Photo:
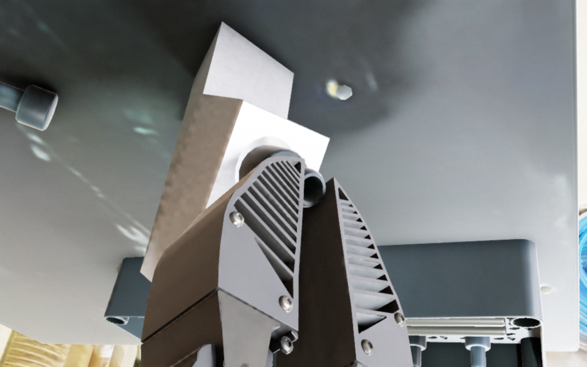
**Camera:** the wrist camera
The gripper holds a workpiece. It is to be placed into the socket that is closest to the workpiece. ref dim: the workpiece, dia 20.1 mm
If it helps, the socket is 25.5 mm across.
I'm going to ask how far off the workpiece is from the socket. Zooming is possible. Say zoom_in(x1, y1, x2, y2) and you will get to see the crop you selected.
zoom_in(190, 90, 370, 270)
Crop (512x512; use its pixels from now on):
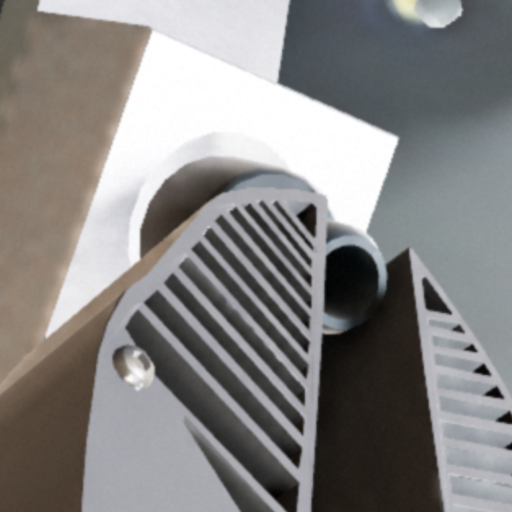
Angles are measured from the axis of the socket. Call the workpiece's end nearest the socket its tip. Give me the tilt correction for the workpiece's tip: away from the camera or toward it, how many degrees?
Toward the camera, 4.9°
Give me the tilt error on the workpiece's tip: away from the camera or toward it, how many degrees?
Away from the camera, 4.9°
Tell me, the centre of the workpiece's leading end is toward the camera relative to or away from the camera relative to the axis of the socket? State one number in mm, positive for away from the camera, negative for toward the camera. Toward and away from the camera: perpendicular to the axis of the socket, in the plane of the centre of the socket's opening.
-4
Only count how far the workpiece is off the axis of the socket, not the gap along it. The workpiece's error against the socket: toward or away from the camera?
Toward
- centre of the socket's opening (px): (219, 234)
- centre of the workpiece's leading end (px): (212, 238)
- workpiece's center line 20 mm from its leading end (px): (294, 265)
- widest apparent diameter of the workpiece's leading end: 168 px
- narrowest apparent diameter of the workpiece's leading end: 148 px
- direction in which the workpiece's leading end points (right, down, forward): [-0.49, -0.16, 0.85]
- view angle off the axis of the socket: 33.4°
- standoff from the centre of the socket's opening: 4 mm
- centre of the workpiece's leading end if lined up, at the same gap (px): (238, 240)
